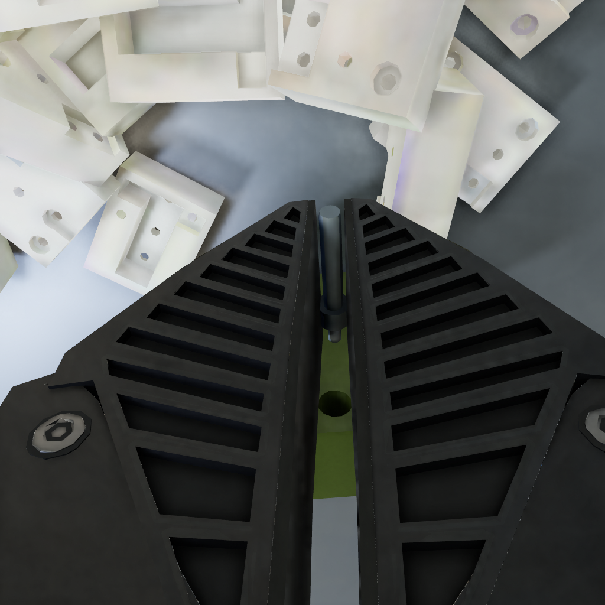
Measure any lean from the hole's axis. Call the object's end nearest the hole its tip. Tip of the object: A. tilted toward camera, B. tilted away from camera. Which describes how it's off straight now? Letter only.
B

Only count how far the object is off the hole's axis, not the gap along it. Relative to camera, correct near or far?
Far

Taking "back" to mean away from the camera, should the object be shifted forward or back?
back

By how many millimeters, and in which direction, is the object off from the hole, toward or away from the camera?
6.5 mm toward the camera
